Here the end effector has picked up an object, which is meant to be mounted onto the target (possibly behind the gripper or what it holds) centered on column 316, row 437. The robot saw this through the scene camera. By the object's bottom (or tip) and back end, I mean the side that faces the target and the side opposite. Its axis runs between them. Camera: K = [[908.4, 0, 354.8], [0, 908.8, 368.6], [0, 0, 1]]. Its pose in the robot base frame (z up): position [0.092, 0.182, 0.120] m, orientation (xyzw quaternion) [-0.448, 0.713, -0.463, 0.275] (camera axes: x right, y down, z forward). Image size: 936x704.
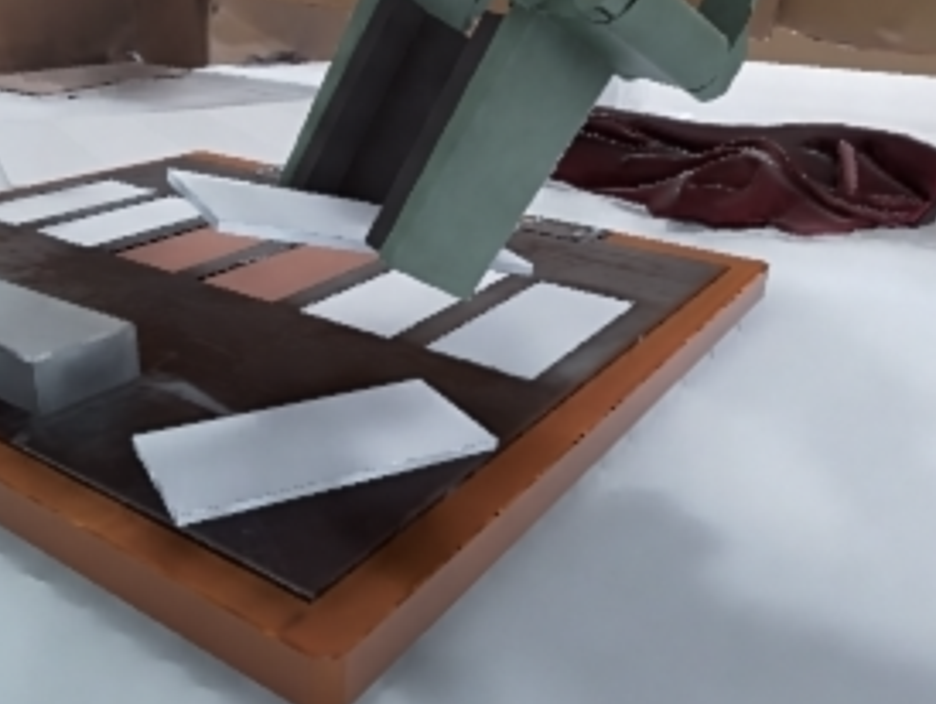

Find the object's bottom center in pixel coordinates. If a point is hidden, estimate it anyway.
[353, 228]
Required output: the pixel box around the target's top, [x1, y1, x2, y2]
[130, 377, 499, 517]
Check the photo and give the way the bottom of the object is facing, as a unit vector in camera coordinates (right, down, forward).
[-0.26, 0.90, 0.36]
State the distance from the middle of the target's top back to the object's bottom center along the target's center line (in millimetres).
45.1
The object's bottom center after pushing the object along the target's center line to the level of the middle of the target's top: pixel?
[348, 411]
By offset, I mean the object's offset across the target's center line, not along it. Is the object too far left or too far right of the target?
right
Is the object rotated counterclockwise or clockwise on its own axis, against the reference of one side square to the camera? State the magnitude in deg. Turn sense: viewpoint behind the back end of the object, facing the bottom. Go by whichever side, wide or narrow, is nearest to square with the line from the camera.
29.7° counterclockwise
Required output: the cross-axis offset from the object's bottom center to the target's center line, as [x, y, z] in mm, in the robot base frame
[-8.6, 12.5, 0.0]
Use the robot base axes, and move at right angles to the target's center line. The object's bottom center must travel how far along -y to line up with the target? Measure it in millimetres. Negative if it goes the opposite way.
-12.5
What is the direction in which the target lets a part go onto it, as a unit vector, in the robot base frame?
[0.00, 0.00, -1.00]
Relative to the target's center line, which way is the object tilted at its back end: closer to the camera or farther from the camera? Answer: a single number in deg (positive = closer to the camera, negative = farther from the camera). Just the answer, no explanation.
-3.0
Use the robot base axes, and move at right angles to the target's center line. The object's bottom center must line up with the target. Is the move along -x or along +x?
-x
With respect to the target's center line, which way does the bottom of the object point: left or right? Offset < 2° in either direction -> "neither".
left
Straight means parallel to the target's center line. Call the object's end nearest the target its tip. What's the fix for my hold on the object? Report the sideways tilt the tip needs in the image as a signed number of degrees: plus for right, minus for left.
14.0°
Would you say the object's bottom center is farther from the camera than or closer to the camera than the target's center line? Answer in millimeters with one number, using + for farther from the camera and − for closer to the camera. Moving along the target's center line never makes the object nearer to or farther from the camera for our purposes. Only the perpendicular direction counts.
13.2
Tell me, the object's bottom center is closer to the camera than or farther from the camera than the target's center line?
farther
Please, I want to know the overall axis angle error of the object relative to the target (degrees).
14.3
